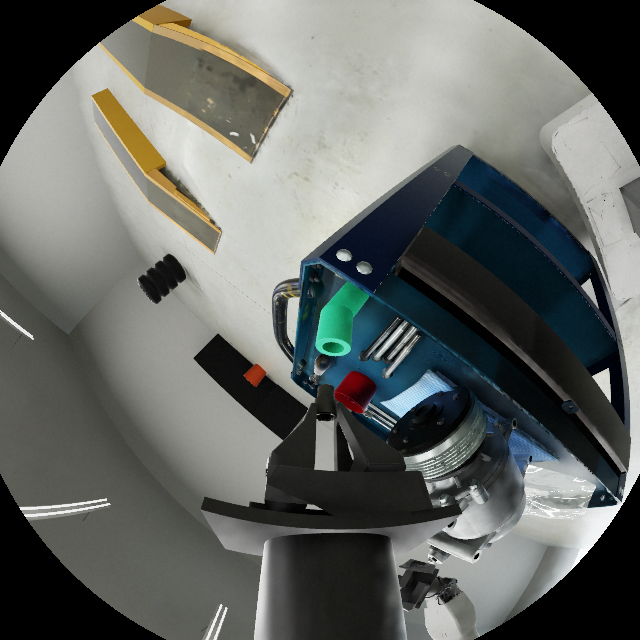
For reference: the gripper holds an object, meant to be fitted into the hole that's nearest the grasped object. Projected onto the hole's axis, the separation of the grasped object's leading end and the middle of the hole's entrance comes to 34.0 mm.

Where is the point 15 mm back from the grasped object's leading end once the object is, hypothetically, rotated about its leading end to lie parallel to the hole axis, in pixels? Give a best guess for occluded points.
(323, 406)

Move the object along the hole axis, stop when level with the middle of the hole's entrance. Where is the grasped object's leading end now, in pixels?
(331, 349)

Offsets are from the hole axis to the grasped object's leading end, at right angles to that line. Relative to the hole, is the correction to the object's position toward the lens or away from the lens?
Toward the lens

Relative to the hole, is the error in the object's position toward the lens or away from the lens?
Away from the lens

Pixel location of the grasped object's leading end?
(326, 387)

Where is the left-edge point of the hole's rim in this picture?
(322, 346)

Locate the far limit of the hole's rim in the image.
(332, 353)

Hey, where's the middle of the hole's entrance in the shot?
(333, 347)

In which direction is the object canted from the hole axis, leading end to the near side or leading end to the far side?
Far side

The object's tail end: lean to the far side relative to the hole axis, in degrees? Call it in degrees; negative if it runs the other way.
-12

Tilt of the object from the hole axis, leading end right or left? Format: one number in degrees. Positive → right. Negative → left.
-5
